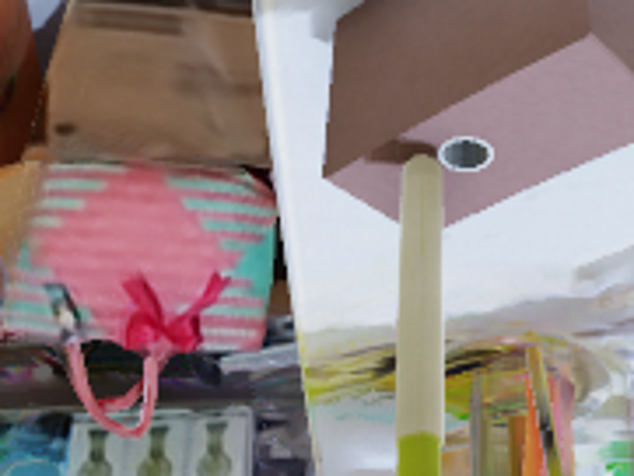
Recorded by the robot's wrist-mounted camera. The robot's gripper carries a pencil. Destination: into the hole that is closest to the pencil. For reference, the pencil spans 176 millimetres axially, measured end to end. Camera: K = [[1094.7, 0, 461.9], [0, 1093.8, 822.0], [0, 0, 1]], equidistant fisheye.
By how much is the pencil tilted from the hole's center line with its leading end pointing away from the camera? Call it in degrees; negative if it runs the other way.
4
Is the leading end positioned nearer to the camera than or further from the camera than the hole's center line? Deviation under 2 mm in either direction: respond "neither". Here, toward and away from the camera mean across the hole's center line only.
neither
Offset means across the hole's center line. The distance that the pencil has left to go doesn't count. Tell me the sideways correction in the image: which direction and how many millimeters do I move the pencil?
Right, 8.1 mm
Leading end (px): (422, 163)
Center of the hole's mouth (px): (466, 154)
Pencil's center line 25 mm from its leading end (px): (421, 262)
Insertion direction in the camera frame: [0.00, -1.00, 0.09]
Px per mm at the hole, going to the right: 5.3
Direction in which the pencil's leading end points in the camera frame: [-0.01, -0.99, 0.17]
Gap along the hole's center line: 2.8 mm
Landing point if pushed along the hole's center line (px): (422, 153)
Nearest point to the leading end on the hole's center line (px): (466, 165)
